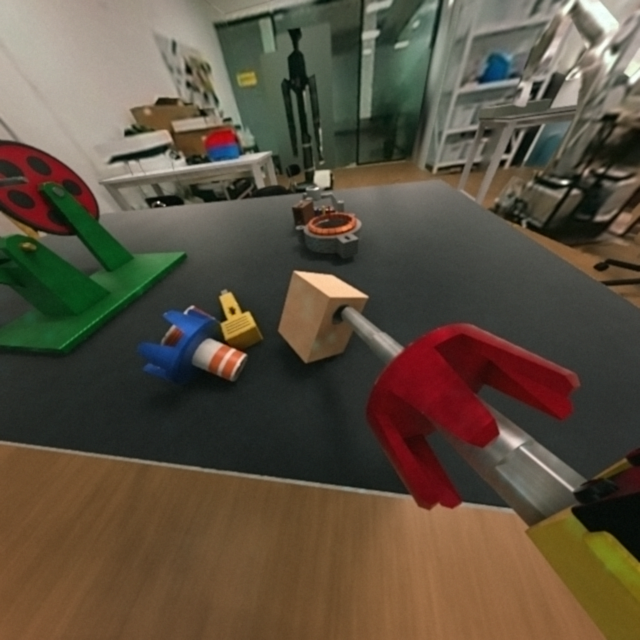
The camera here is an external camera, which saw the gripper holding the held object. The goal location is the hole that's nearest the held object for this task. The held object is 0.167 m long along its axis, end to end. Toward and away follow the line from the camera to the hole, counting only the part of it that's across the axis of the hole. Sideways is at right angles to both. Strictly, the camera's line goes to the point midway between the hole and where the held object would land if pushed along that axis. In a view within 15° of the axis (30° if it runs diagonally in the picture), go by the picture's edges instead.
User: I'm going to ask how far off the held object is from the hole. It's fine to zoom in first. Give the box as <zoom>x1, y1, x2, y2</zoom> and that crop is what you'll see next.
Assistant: <zoom>310, 270, 410, 370</zoom>
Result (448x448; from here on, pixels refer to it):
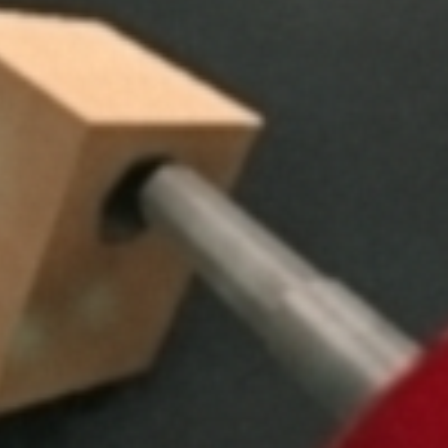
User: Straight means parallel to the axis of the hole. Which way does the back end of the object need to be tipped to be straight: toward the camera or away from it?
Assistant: The back end needs to be tipped away from the camera.
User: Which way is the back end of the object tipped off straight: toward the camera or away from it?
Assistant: The back end is tipped toward the camera.
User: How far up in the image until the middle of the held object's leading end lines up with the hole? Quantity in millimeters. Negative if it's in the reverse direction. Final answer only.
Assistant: -4
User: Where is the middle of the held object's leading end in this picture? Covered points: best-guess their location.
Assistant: (166, 193)
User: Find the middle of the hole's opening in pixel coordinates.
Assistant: (137, 199)
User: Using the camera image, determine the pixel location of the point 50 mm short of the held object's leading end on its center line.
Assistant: (370, 378)
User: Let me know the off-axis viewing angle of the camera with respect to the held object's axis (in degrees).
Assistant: 38°
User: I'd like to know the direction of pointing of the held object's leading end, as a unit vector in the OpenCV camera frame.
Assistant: [-0.34, -0.45, 0.83]
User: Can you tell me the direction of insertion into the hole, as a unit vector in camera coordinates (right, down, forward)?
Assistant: [-0.61, -0.52, 0.60]
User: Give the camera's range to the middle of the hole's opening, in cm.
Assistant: 14.2 cm
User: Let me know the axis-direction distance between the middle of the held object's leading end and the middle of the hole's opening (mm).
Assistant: 4 mm
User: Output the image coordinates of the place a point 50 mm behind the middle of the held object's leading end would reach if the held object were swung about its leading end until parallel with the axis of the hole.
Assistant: (441, 392)
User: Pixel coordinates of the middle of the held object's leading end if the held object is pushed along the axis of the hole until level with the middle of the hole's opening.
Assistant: (148, 180)
